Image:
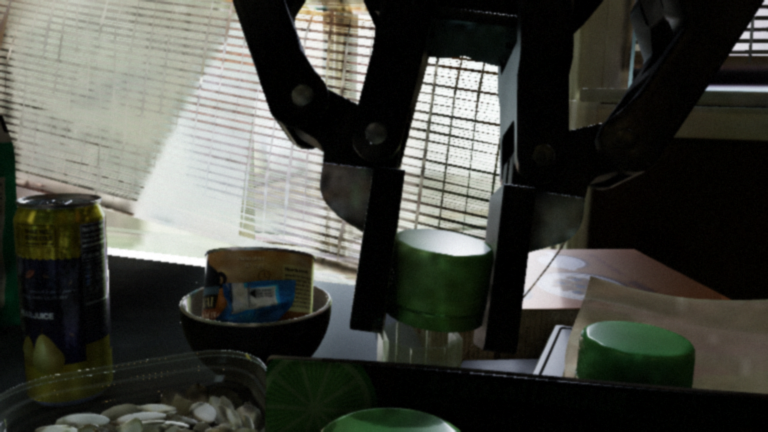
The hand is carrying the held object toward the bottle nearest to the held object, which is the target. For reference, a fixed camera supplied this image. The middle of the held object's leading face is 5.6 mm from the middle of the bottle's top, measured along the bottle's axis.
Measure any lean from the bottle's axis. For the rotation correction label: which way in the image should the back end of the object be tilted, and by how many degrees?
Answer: Left, 5°

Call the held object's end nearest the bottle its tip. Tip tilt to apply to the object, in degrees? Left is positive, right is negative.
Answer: -5°

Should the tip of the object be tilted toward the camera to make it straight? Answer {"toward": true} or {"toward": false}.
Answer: {"toward": true}

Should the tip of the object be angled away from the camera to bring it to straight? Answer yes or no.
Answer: no
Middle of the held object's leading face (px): (433, 311)
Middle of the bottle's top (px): (419, 334)
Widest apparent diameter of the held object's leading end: 104 px
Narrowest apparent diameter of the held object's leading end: 37 px
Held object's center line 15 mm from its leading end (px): (442, 252)
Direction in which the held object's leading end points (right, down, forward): [-0.12, 0.97, 0.22]
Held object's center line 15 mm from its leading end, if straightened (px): (436, 251)
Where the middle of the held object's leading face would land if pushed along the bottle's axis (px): (432, 333)
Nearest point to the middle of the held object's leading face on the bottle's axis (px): (420, 312)
